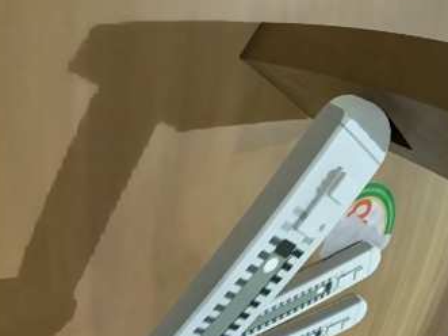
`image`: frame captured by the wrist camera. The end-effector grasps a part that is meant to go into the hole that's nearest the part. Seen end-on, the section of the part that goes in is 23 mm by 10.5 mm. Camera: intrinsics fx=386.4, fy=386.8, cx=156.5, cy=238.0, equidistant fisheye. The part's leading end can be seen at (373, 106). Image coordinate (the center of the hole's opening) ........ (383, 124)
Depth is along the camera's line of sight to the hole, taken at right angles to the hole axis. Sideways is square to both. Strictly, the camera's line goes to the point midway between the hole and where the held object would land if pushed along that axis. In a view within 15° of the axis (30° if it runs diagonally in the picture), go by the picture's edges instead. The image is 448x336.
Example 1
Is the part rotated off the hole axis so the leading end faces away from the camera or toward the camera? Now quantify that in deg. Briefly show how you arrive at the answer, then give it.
If it were straight, the part would be seen about 72° from end-on
It's seen about 76° from end-on
Its back end leans 76 - 72 = 4° away from the camera, so its leading end points toward the camera
So: Toward, 4°

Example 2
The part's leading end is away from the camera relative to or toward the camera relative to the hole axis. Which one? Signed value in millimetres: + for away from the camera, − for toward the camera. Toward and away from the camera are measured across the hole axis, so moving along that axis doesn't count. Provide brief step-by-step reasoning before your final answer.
Leading end at (373, 106), hole at (383, 124)
Gap along the axis ≈ 2.4 mm
Pushed straight in, it lands at (377, 99)
Its miss has a component of 18.2 px toward the camera
Scale that way ≈ 1.01 px/mm
Offset = 18.2 / 1.01 = 18.0 mm
So: -18.0
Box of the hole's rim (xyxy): [352, 98, 412, 149]
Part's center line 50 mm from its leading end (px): (264, 251)
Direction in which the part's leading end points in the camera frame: [0.54, -0.76, -0.36]
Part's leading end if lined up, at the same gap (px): (380, 131)
